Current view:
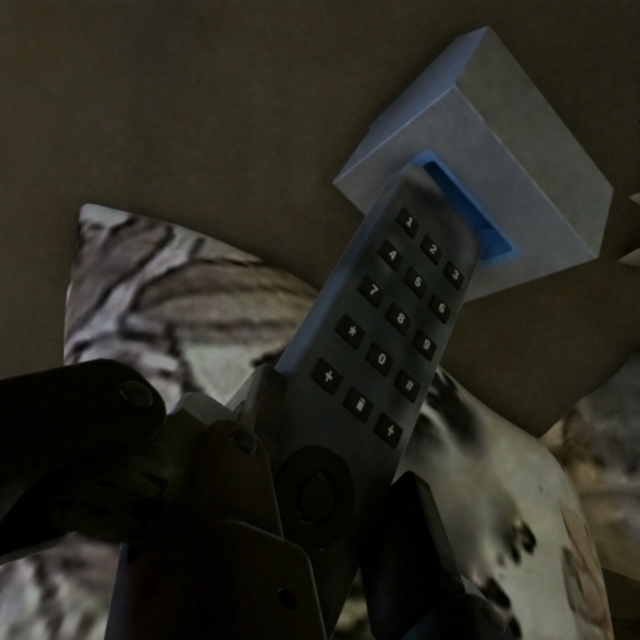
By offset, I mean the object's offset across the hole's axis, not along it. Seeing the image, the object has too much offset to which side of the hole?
The left
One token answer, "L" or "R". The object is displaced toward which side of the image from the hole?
L
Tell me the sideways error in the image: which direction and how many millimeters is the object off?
Left, 7.5 mm
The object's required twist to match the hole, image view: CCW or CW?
CCW
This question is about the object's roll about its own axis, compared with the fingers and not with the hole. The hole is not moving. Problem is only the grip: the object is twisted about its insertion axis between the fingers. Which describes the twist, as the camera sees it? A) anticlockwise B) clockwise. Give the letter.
B
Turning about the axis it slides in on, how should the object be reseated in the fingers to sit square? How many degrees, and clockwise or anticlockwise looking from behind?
13 degrees anticlockwise
